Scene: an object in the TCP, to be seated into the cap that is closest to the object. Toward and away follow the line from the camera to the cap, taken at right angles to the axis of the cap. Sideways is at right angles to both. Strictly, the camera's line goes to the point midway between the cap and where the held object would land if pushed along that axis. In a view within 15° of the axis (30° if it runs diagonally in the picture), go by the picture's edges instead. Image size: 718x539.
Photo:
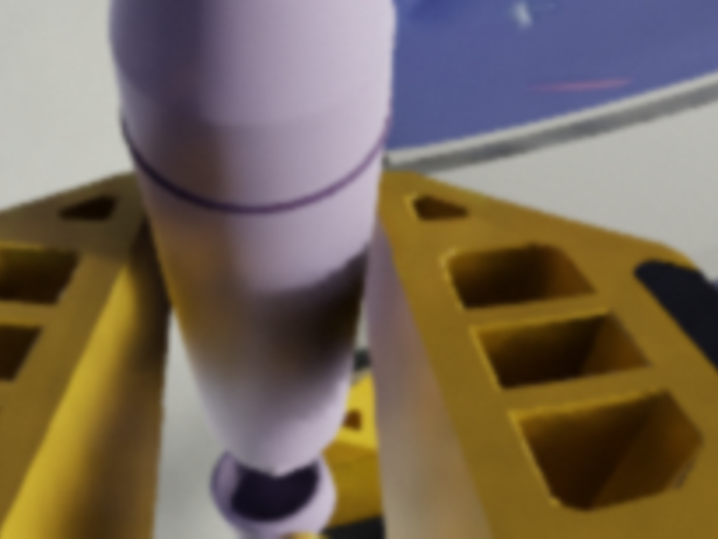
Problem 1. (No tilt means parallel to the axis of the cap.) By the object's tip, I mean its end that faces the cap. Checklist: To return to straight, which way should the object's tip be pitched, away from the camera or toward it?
The tip should be pitched 13° toward the camera.
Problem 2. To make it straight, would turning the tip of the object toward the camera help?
Yes
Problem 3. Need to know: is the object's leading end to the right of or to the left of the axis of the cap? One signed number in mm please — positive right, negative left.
5
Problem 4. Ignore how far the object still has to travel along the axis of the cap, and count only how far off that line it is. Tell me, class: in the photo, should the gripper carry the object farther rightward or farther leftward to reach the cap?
It should carry it farther leftward.
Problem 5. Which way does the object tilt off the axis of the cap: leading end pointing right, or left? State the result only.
Left
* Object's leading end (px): (276, 430)
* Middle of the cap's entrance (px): (267, 477)
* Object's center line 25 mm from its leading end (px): (272, 381)
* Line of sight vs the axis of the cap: 26 deg
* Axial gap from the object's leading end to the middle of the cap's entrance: 16 mm
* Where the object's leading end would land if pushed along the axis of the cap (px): (291, 466)
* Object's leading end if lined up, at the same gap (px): (250, 442)
